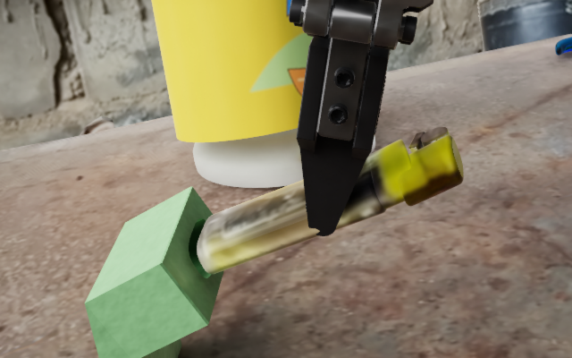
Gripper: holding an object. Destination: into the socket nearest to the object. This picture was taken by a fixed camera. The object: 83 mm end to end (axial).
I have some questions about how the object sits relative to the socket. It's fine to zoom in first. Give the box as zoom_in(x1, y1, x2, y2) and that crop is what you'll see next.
zoom_in(150, 0, 480, 330)
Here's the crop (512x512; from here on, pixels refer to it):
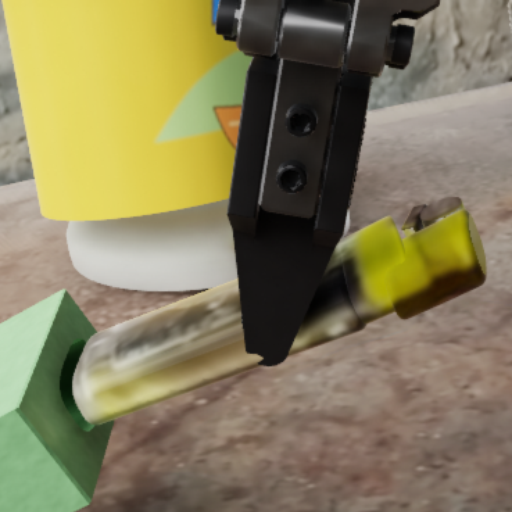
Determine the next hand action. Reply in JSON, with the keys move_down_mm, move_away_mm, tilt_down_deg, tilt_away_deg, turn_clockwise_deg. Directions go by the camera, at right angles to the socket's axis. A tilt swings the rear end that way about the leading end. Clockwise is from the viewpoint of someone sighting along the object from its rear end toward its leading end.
{"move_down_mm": -0.2, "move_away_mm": 2.1, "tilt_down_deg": -6, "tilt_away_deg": -1, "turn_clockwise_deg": 0}
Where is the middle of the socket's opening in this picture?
(83, 383)
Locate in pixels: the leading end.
(90, 380)
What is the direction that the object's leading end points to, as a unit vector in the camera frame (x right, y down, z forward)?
[-0.88, 0.35, 0.30]
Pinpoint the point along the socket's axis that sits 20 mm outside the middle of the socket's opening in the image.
(165, 340)
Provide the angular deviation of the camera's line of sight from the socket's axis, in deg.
65
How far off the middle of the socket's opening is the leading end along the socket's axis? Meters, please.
0.0026 m
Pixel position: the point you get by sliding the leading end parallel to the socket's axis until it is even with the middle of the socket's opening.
(79, 386)
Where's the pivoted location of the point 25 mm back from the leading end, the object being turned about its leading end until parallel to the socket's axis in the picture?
(193, 326)
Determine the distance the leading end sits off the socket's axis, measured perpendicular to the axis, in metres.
0.0021
